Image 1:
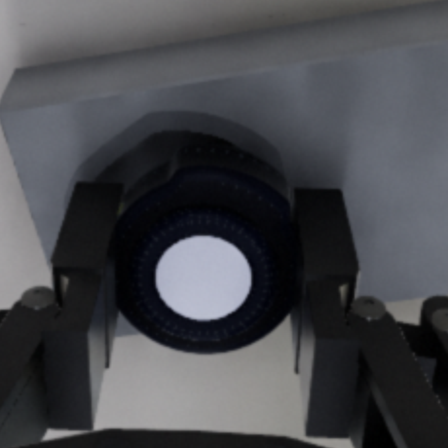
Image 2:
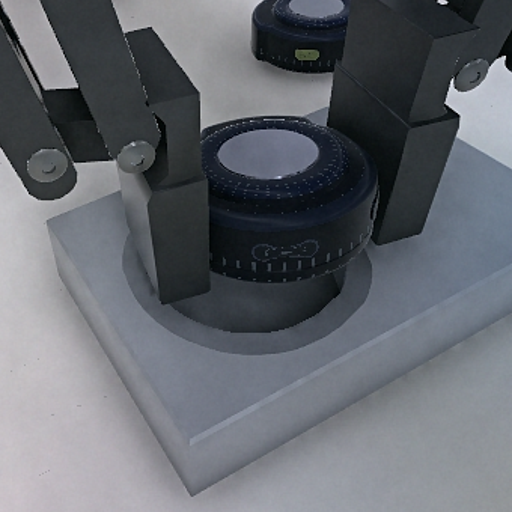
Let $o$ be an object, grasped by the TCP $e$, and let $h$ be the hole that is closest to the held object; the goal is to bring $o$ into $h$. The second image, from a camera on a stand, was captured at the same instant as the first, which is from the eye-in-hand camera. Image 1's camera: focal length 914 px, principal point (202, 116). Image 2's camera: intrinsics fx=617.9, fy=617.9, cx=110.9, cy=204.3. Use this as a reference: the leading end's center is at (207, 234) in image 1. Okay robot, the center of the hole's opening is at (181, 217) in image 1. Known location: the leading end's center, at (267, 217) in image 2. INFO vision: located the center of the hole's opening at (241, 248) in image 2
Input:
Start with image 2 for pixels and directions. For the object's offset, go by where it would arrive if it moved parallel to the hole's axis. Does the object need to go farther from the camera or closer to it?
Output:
Closer to the camera, by 2 mm.

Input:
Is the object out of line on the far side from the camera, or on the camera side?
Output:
On the far side from the camera, 2 mm.

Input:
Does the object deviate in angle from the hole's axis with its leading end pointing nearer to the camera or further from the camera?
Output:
Nearer

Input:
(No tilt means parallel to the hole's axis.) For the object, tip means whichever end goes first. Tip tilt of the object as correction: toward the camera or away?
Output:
As correction, the tip should be tilted 7.4° away from the camera.

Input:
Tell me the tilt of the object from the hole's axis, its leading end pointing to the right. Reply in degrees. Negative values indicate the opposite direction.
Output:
+4.4

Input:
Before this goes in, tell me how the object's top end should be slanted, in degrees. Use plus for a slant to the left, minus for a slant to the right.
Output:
-4.4°

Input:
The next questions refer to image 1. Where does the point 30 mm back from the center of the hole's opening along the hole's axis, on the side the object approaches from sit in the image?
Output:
(171, 348)

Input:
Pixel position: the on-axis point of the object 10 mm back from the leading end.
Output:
(205, 266)

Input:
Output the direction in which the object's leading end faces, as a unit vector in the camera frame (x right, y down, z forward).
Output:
[0.03, -0.34, 0.94]

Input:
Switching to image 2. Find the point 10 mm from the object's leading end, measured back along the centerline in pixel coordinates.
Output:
(266, 161)

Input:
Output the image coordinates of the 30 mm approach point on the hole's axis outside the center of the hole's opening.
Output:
(249, 82)

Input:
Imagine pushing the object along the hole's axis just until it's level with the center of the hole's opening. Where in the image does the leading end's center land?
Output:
(265, 240)

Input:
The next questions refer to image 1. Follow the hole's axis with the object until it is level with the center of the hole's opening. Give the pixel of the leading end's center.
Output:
(208, 216)

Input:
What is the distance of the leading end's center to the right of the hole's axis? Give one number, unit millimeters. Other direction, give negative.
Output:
+4

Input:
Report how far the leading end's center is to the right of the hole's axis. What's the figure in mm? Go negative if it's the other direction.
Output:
+4

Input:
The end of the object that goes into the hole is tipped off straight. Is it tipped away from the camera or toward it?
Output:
away
